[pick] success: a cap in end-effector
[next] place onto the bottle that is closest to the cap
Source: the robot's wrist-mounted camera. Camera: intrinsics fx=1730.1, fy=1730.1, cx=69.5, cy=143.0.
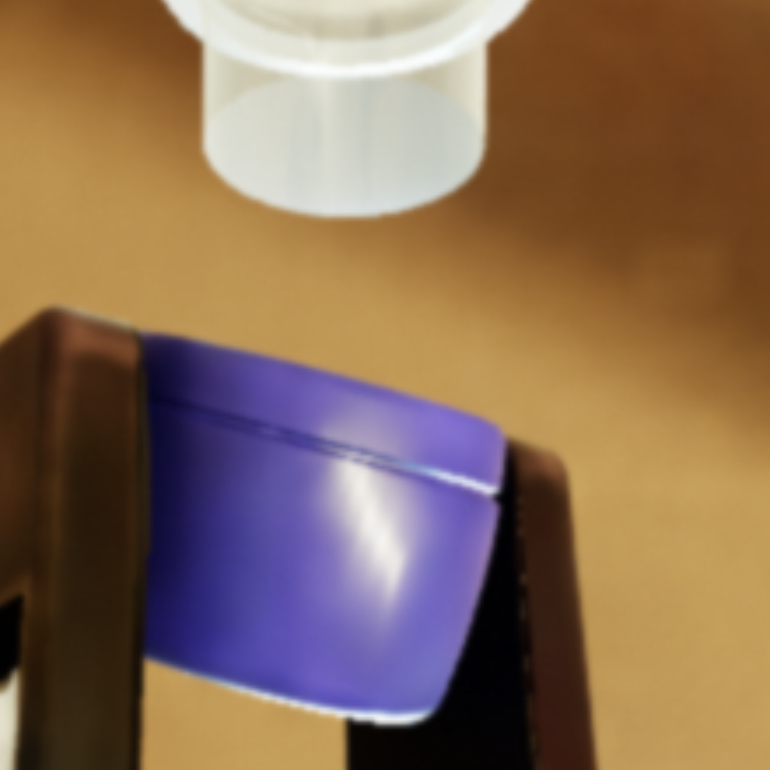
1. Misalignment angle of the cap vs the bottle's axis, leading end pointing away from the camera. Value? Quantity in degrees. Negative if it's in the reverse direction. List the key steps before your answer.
If it were straight, the cap would be seen about 66° from end-on
It's seen about 87° from end-on
Its tail end leans 87 - 66 = 21° away from the camera, so its leading end points towards the camera
So: -21
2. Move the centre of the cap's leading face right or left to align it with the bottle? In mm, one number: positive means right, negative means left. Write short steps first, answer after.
Leading end at (310, 379), bottle at (341, 150)
Gap along the axis ≈ 20.6 mm
Pushed straight on, it lands at (314, 149)
Its miss has a component of 27.3 px left
Scale that way ≈ 12.26 px/mm
Offset = 27.3 / 12.26 = 2.2 mm
So: +2.2
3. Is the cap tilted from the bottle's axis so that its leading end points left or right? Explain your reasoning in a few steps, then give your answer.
Leading end at (310, 379)
20 mm back along its center line: (246, 640)
If it were straight, that would be at (306, 641)
The difference has a component of 62.5 px left
At about 13.9 px/mm, that's 62.5 / 13.9 = 4.5 mm
Its tail end leans asin(4.5 / 20) = 13° that way, so its leading end points right
So: right
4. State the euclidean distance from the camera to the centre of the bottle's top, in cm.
14.4 cm
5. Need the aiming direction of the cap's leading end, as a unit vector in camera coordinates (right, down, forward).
[0.26, -0.95, 0.15]
